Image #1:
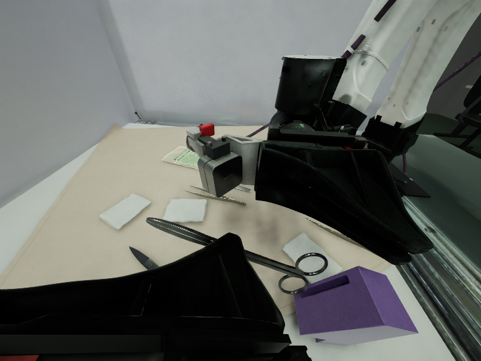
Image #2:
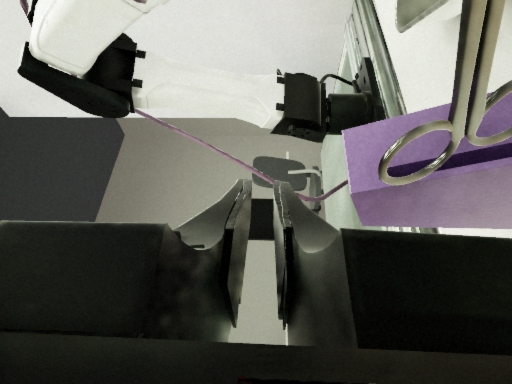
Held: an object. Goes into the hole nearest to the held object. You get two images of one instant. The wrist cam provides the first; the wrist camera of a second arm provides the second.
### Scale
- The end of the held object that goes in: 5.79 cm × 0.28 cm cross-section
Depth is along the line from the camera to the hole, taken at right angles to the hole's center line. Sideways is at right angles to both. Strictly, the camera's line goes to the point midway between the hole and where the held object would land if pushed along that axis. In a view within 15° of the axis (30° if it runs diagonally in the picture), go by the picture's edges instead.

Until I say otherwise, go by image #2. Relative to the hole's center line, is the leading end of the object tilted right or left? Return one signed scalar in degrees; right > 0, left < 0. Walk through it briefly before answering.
Leading end at (459,158)
50 mm back along its center line: (476,48)
If it were straight, that would be at (473,41)
The difference has a component of 3.9 px right
At about 4.97 px/mm, that's 3.9 / 4.97 = 0.8 mm
Its tail end leans asin(0.8 / 50) = 1° that way, so its leading end points left
So: -1
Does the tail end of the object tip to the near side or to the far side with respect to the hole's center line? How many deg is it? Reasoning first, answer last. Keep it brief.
If it were straight, the object would be seen about 35° from end-on
It's seen about 32° from end-on
Its tail end leans 35 - 32 = 3° to the near side, so its leading end points to the far side
So: Near side, 3°
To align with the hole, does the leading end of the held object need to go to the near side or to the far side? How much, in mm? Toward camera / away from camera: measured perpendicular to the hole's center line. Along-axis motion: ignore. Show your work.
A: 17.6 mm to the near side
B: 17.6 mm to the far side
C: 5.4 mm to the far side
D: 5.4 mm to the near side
Image #2: leading end at (459,158), hole at (460,159)
Image #1: leading end at (314,279), hole at (321,287)
Let g be the gap along the axis, d the offset away from image #2's camera, and s the offset to the right in image #2
s ≈ -0.5 mm
In image #2 it looks 0.5 mm out along the axis: 0.57 g + 0.82 d = 0.5
In image #1 it looks 6.0 mm out along the axis: 0.7 g - 0.05 d + 0.72 s = 6.0
Solving: g = 8.7 mm, d = -5.4 mm
So: C
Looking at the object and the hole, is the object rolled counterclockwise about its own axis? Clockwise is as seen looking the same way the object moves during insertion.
Yes
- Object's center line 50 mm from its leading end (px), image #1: (270,263)
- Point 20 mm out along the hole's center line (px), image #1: (304,283)
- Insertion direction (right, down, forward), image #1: [0.90, 0.37, 0.23]
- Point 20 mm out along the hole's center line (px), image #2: (465,126)
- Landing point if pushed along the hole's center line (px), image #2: (457,171)
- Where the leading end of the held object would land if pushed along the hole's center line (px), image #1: (321,281)
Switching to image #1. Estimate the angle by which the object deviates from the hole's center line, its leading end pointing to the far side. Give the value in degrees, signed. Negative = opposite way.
-1
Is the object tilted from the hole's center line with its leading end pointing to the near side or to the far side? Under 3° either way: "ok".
ok
